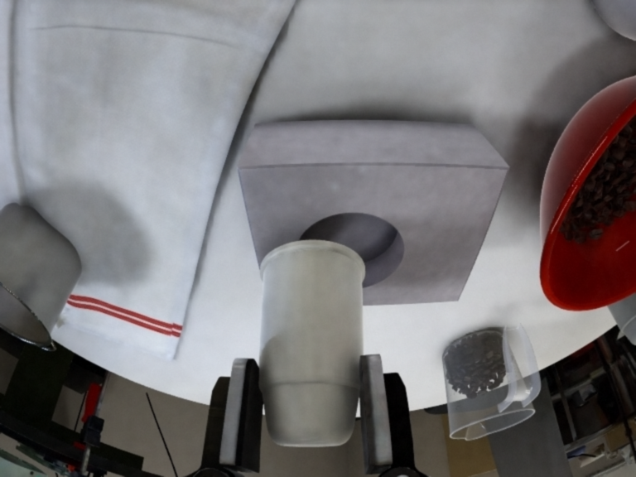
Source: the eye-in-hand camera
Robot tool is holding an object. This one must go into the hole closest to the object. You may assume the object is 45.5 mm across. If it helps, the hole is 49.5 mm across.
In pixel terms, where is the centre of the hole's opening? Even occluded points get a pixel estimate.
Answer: (350, 255)
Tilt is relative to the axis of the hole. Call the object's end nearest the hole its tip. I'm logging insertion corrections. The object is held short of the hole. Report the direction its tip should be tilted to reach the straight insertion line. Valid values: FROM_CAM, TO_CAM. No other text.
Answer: FROM_CAM
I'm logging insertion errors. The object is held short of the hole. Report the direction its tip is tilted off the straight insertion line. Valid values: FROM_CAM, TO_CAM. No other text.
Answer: TO_CAM
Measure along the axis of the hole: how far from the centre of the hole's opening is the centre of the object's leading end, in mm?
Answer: 9.0 mm
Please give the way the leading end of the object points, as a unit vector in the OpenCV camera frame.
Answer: [-0.01, -0.78, 0.63]
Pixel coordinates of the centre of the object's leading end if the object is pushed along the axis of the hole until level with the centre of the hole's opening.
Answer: (313, 256)
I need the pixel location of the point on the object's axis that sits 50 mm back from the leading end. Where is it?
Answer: (313, 386)
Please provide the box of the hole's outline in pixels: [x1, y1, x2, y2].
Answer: [295, 212, 403, 289]
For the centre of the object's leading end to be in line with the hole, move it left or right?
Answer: Right
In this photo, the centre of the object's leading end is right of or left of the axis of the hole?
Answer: Left
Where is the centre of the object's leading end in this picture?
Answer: (312, 271)
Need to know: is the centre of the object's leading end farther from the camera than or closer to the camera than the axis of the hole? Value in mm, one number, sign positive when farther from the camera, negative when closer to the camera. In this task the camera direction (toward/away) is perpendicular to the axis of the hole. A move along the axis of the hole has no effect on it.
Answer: 0.2
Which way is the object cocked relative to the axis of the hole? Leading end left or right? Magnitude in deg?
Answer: Left, 1.0 degrees
